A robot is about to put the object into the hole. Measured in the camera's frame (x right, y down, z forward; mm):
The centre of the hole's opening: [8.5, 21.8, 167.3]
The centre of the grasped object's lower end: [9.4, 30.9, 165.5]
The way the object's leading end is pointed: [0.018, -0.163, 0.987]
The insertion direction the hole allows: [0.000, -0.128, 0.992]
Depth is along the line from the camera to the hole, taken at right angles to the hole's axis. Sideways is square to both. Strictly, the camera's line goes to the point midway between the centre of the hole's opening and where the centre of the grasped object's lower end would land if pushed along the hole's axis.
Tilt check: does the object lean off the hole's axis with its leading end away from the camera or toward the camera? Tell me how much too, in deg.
toward, 2°

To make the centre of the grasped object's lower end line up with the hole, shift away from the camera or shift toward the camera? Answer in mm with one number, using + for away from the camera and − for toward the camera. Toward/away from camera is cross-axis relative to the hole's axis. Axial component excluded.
-8.8

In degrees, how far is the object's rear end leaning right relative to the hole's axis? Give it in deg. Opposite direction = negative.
-1
